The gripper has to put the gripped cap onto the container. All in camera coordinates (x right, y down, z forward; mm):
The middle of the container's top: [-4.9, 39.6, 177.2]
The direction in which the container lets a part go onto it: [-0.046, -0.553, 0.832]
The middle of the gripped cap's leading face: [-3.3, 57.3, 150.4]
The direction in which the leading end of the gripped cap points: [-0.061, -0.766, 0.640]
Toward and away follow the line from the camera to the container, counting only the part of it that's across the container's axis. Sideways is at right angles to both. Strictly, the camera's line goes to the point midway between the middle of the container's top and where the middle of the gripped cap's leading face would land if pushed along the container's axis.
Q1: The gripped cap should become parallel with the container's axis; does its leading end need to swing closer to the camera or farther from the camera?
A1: Farther
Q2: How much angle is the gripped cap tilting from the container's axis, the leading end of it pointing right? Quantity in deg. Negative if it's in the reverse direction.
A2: -1
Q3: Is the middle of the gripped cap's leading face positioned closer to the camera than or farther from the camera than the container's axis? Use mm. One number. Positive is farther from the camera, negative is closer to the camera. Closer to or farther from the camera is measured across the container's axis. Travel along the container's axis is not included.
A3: 0
